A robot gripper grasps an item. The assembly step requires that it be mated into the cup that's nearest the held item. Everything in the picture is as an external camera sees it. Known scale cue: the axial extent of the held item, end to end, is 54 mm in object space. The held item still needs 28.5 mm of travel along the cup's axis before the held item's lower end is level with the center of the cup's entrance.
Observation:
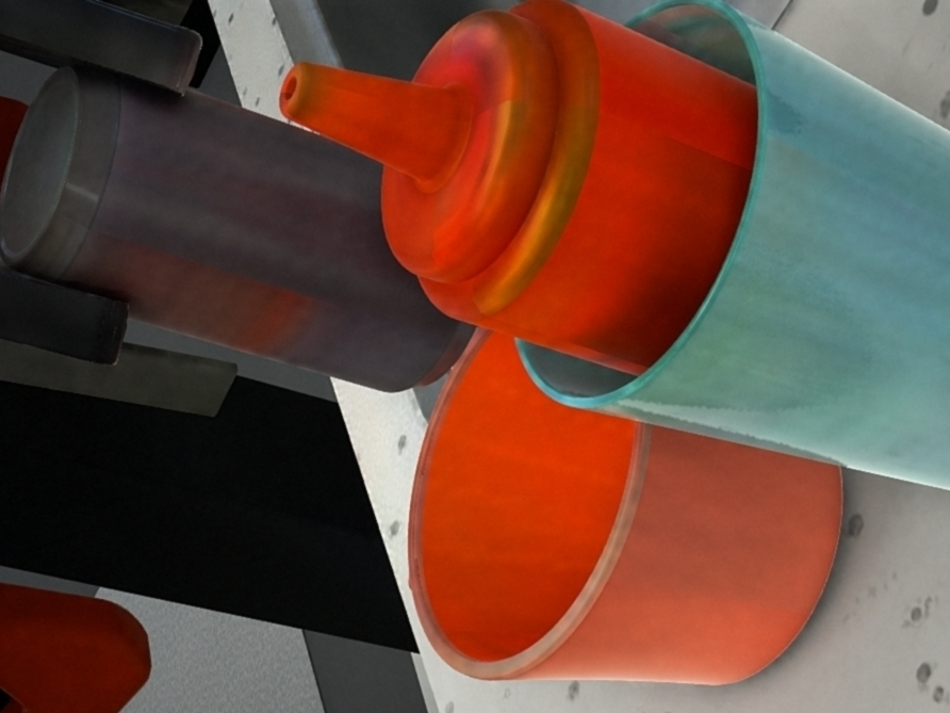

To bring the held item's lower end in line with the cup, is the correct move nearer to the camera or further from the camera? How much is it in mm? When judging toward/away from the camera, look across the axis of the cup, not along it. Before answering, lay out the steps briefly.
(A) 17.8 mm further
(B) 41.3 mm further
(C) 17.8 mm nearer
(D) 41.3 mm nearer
Leading end at (440, 294), cup at (516, 469)
Gap along the axis ≈ 28.5 mm
Pushed straight in, it lands at (624, 354)
Its miss has a component of 69.4 px nearer to the camera
Scale that way ≈ 3.9 px/mm
Offset = 69.4 / 3.9 = 17.8 mm
So: A

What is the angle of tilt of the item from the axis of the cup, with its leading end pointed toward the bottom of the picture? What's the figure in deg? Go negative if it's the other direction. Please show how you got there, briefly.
Leading end at (440, 294)
50 mm back along its center line: (66, 174)
If it were straight, that would be at (66, 171)
The difference has a component of 3.3 px toward the bottom of the picture
At about 8.87 px/mm, that's 3.3 / 8.87 = 0.4 mm
Its rear end leans asin(0.4 / 50) = 0° that way
So: 0

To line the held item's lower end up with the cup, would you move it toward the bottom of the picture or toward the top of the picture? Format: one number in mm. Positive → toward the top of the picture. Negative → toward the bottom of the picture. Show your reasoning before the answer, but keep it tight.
Leading end at (440, 294), cup at (516, 469)
Gap along the axis ≈ 28.5 mm
Pushed straight in, it lands at (624, 354)
Its miss has a component of 141.4 px toward the top of the picture
Scale that way ≈ 7.41 px/mm
Offset = 141.4 / 7.41 = 19.1 mm
So: -19.1

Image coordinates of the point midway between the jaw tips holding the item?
(159, 201)

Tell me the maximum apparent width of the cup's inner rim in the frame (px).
386 px

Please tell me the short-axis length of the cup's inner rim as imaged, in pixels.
198 px

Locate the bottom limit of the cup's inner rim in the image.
(459, 655)

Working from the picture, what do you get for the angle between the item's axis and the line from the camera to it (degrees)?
62°

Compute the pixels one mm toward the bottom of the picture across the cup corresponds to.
7.2

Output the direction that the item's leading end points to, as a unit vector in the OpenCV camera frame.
[0.83, 0.24, 0.50]

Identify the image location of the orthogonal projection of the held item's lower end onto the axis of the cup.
(337, 418)
